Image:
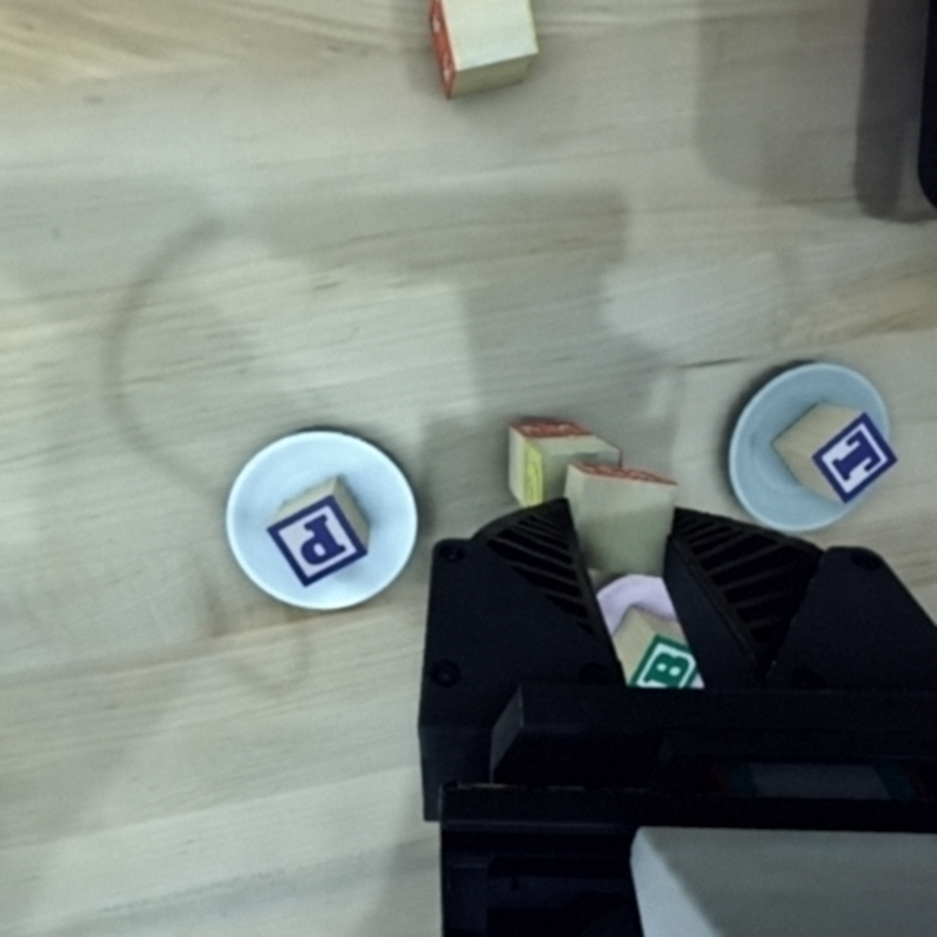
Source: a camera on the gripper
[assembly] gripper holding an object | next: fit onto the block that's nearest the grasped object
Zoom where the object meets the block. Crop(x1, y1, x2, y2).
crop(510, 400, 700, 590)
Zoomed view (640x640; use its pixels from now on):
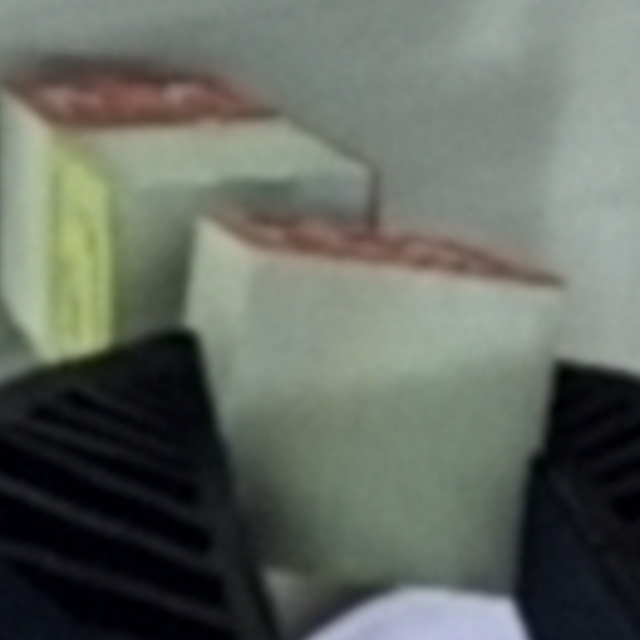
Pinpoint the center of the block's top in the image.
(243, 307)
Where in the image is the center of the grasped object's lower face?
(315, 365)
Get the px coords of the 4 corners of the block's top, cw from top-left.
(108, 187), (379, 169), (372, 421), (110, 442)
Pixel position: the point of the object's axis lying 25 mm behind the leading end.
(374, 414)
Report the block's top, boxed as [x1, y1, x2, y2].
[108, 169, 379, 442]
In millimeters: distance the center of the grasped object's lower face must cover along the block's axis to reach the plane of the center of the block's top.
7.3 mm
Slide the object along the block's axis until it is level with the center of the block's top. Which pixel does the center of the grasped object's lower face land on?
(292, 345)
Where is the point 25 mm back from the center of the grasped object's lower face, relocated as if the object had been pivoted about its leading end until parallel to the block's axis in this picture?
(407, 446)
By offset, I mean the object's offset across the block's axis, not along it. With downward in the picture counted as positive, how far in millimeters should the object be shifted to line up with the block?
-4.5 mm
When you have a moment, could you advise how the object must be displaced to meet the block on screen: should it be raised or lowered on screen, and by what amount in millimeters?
Raised, 4.5 mm
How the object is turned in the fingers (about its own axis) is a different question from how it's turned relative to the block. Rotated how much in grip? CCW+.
-6°
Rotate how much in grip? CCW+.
+6°
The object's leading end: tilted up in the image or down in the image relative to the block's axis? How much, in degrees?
Down, 7 degrees
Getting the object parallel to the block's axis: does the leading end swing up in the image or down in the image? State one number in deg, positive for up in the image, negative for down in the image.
7
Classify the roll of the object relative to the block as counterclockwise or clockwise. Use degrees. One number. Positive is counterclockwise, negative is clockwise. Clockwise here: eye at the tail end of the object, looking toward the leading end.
-10
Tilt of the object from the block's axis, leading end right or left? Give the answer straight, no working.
Right
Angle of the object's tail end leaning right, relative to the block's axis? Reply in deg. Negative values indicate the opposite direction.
-7
